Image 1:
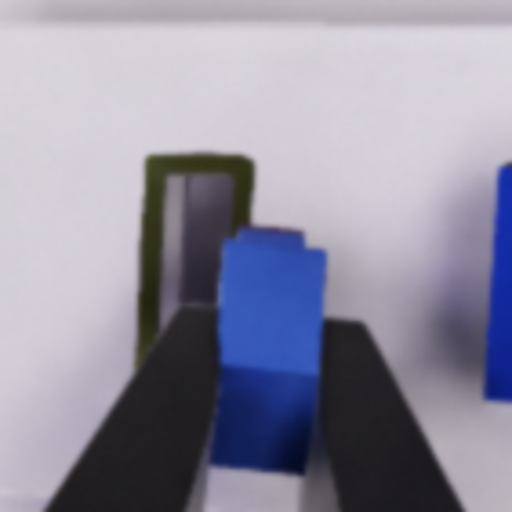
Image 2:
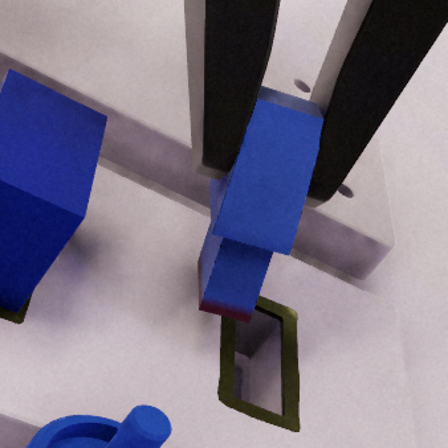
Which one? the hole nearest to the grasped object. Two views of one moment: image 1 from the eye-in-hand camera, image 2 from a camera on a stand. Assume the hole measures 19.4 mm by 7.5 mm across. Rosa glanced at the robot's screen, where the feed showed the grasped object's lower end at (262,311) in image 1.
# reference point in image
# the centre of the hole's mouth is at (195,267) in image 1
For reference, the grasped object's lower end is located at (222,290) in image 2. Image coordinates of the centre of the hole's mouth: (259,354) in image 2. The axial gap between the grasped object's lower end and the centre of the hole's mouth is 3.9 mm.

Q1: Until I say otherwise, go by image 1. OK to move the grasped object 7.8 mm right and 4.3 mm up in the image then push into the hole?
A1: No. That move goes the wrong way. Swing the grasped object's tail end 11° left and 19° up in the image, pivoting on its leading end. Roll it 5° counterclockwise, as seen from its tail end. Move the grasped object 7.8 mm left and 4.3 mm up in the image. Then guide it straight in.
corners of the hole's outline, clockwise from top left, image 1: (163,172), (235,174), (226,364), (155,359)
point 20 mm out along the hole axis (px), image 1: (143,270)
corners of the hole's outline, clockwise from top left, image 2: (235,295), (283,316), (285,417), (232,396)
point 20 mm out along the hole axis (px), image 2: (347,249)
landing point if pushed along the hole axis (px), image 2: (206,310)
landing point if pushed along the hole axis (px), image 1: (270,310)
